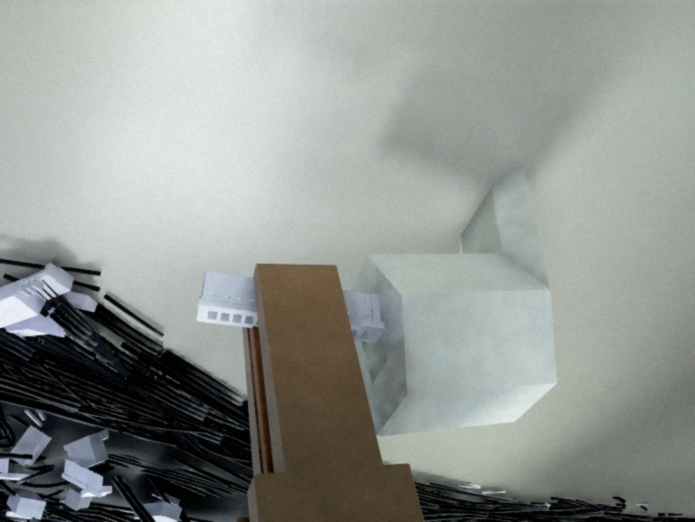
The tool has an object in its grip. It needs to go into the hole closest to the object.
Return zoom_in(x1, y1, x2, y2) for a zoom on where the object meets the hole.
zoom_in(220, 160, 530, 470)
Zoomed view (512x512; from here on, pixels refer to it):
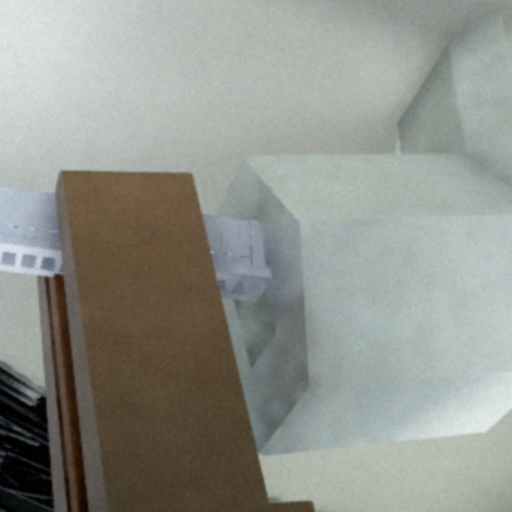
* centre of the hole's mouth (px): (250, 304)
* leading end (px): (263, 260)
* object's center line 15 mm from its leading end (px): (124, 242)
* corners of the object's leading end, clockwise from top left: (268, 218), (272, 278), (258, 302), (255, 244)
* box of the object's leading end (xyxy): [255, 218, 272, 302]
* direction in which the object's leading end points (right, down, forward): [0.97, 0.14, 0.21]

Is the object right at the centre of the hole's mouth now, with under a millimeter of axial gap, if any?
yes
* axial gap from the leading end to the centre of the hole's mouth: 0.5 mm
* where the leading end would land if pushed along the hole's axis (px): (267, 260)
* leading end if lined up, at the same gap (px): (247, 304)

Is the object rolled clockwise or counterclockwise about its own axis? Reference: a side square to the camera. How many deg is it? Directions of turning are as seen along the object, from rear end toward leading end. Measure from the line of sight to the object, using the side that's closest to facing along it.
36 degrees counterclockwise

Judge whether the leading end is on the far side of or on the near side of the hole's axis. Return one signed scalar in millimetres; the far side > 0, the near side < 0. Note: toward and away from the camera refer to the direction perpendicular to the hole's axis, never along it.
-5.3

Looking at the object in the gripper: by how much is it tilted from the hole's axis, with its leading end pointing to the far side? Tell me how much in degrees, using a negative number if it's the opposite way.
-7

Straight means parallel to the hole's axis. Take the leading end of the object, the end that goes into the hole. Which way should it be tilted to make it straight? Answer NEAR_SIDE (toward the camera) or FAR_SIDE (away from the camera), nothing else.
FAR_SIDE

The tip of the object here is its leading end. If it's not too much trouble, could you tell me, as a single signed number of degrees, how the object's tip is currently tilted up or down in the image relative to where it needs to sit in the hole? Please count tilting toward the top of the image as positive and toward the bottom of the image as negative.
-10°

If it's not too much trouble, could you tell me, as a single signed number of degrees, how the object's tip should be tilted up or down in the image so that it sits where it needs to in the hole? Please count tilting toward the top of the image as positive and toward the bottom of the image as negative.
+10°
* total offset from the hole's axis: 7.0 mm
